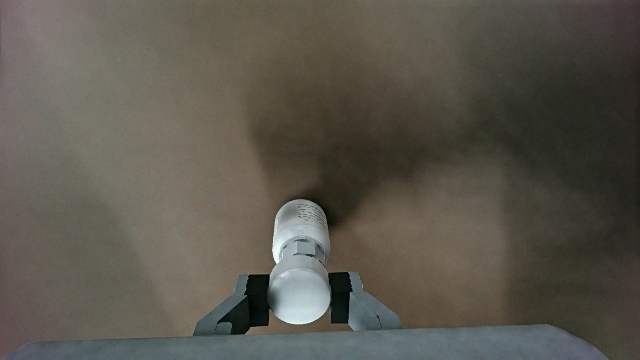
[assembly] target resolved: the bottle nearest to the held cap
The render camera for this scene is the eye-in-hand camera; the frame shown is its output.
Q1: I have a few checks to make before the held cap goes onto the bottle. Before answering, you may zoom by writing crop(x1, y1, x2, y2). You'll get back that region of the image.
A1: crop(240, 220, 340, 320)
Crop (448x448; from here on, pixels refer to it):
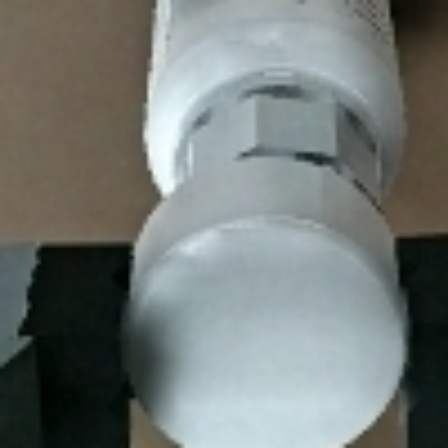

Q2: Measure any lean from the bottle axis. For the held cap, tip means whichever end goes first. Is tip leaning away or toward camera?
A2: away

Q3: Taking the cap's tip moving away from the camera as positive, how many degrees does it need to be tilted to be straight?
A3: -7°

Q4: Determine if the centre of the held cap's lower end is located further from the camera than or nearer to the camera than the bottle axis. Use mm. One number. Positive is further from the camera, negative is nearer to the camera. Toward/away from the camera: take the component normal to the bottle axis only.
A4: -2

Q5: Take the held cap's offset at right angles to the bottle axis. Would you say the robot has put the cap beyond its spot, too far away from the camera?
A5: No

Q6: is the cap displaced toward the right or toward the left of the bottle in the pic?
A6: toward the left

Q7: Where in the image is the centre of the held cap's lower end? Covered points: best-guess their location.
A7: (265, 275)

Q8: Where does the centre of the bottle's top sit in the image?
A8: (279, 231)

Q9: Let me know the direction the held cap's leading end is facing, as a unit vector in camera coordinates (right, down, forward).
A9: [-0.05, -0.29, 0.96]

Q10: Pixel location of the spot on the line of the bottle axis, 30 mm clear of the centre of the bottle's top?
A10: (284, 418)

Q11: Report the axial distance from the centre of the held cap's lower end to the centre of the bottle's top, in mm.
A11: 10
